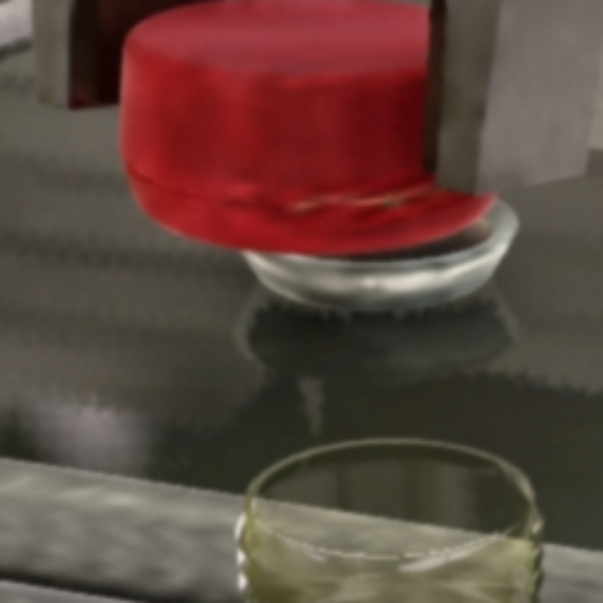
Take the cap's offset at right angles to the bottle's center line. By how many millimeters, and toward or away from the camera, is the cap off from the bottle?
19 mm away from the camera.

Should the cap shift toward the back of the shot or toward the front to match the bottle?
Toward the front

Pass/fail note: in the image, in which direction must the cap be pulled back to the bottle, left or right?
Right

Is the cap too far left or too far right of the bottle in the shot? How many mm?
Left, 6 mm
